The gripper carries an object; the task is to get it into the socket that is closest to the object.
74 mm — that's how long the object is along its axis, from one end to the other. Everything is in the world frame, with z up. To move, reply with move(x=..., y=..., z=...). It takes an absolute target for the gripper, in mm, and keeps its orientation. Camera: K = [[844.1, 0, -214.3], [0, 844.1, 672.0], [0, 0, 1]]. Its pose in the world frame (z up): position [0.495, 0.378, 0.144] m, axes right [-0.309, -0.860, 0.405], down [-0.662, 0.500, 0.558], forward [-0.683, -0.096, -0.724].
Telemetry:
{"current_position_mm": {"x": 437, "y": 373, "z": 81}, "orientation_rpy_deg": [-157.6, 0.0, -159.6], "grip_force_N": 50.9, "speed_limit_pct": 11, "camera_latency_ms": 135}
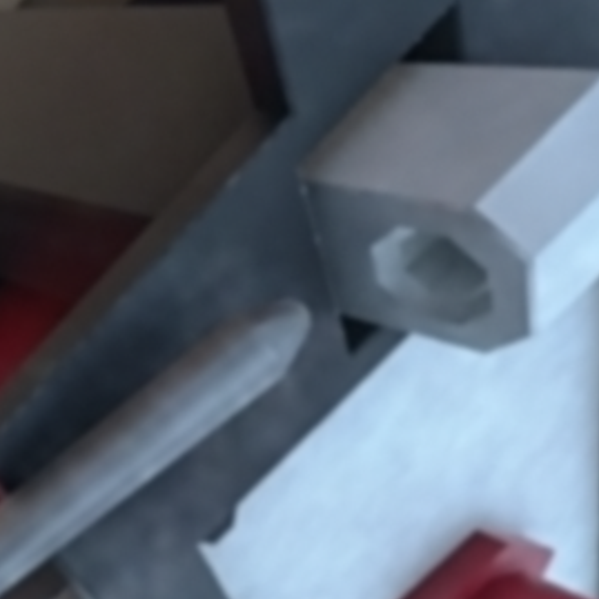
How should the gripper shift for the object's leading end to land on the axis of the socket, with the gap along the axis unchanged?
move(x=429, y=370, z=81)
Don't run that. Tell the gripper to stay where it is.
move(x=437, y=373, z=81)
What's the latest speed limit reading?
11%
